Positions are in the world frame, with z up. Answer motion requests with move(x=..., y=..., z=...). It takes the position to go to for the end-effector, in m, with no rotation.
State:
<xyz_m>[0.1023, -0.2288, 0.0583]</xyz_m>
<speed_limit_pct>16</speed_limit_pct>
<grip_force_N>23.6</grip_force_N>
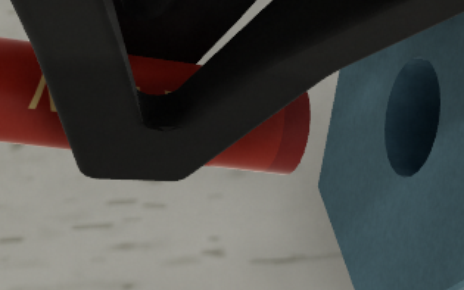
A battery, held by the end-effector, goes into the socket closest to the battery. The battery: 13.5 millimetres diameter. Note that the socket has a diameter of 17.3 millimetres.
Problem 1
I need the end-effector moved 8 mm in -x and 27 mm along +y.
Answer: move(x=0.0943, y=-0.2018, z=0.0583)

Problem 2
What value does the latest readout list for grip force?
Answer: 23.6 N
